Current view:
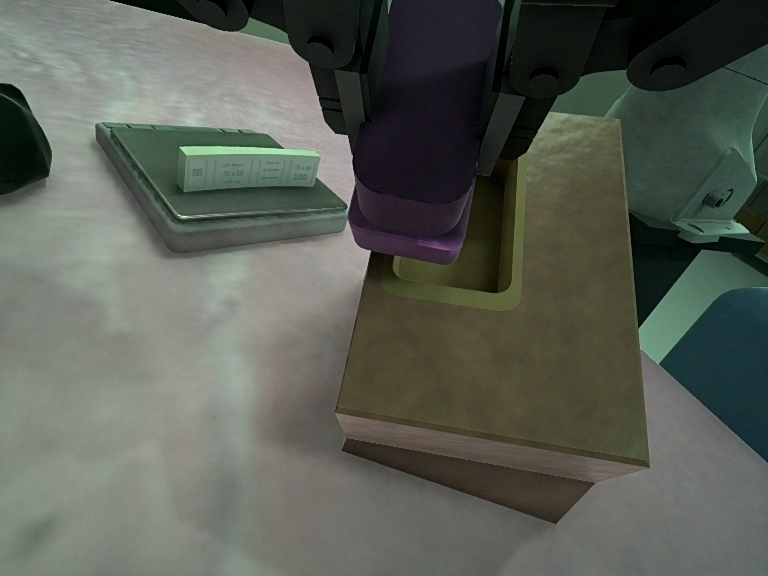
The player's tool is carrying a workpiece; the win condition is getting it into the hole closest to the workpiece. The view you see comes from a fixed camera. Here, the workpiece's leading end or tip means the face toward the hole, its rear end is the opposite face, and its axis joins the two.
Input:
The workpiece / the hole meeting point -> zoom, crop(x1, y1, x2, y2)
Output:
crop(200, 0, 610, 410)
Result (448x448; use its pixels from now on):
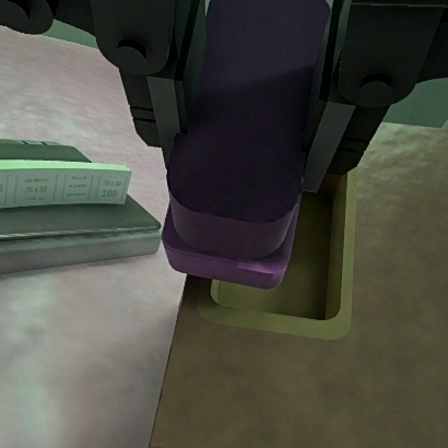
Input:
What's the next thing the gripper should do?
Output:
Tilt the workpiece's rear end 2 deg left and 14 deg away from the camera, pivoting on its leading end. Twist it 2 deg counterclockwise, as seen from its rear end. Move the workpiece 13.6 mm right and 3.9 mm towards the camera. Then push it straight in.
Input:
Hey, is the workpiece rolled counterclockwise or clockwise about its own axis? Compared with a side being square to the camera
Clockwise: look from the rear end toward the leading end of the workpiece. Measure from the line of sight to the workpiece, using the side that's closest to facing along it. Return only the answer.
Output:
clockwise
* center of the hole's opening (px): (284,217)
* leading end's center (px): (243,181)
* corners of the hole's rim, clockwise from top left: (240,133), (349,145), (339,323), (207,304)
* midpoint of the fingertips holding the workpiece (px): (249,132)
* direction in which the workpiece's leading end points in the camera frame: [0.02, 0.24, 0.97]
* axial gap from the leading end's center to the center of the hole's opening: 9.2 mm
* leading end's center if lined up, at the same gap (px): (288,197)
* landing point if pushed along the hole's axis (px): (241,202)
